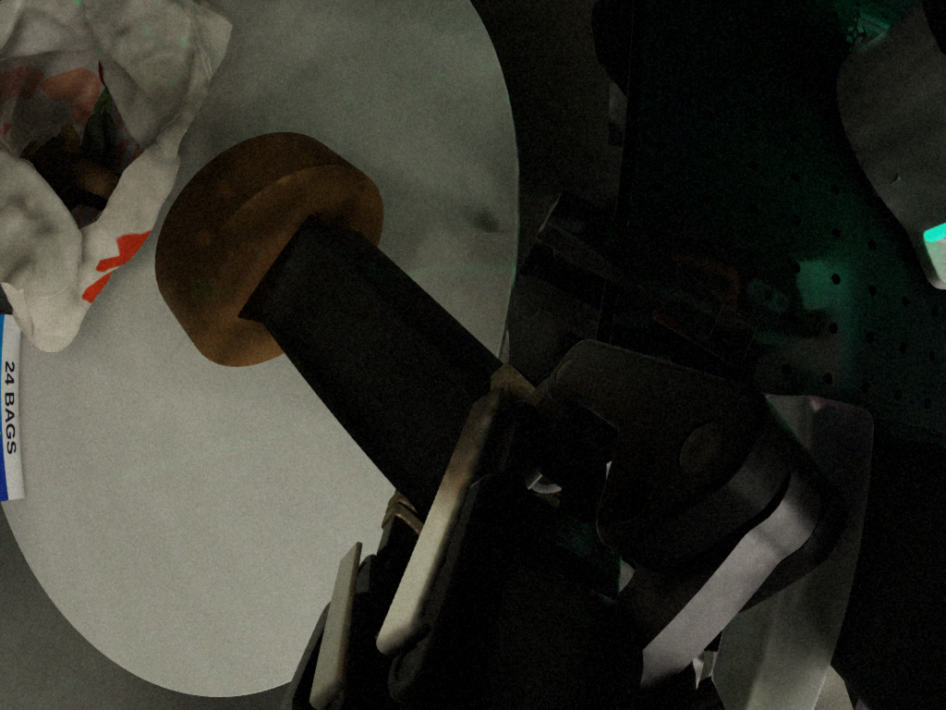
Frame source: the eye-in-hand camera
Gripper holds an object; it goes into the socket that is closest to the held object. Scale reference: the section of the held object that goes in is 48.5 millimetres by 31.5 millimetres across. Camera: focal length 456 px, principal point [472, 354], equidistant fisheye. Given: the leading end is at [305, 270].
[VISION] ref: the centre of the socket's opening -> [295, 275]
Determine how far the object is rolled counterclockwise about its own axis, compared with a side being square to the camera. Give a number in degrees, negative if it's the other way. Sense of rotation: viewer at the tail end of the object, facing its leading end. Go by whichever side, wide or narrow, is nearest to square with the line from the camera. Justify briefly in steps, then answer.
Across its leading end, its midline runs from [284, 312] to [330, 225]
Square to the camera, that would run from [267, 306] to [345, 234]
So it's rolled about 29° counterclockwise
=> 29
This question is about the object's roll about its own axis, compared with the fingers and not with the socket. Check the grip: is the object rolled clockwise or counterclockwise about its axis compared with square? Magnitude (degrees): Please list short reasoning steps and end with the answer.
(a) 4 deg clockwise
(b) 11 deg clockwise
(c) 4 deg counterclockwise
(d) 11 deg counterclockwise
Across its leading end, its midline runs from [284, 312] to [330, 225]
Square in the fingers, that would run from [281, 312] to [333, 225]
So it's rolled about 4° counterclockwise
=> c
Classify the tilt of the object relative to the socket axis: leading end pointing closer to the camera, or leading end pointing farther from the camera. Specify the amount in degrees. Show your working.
If it were straight, the object would be seen about 55° from end-on
It's seen about 50° from end-on
Its tail end leans 55 - 50 = 5° closer to the camera, so its leading end points farther from the camera
=> Farther, 5 deg
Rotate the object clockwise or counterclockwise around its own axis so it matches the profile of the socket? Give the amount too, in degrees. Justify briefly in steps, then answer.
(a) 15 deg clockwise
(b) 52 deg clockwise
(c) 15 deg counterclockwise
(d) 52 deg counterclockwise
Across its leading end, its midline runs from [284, 312] to [330, 225]
Matched to the socket, that would run from [275, 311] to [338, 228]
So it's rolled about 15° counterclockwise
=> a
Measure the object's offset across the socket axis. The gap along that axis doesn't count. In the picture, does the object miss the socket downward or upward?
It misses upward in the picture.
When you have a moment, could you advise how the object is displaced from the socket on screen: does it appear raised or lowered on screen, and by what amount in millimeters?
Raised, 4.8 mm
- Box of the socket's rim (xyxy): [236, 213, 350, 327]
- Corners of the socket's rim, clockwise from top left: [310, 213], [350, 239], [284, 327], [236, 317]
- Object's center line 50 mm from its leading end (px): [375, 346]
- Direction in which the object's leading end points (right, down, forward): [-0.69, -0.65, 0.31]
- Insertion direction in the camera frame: [-0.74, -0.64, 0.21]
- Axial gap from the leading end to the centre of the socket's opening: 2.1 mm
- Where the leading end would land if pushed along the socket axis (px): [302, 267]
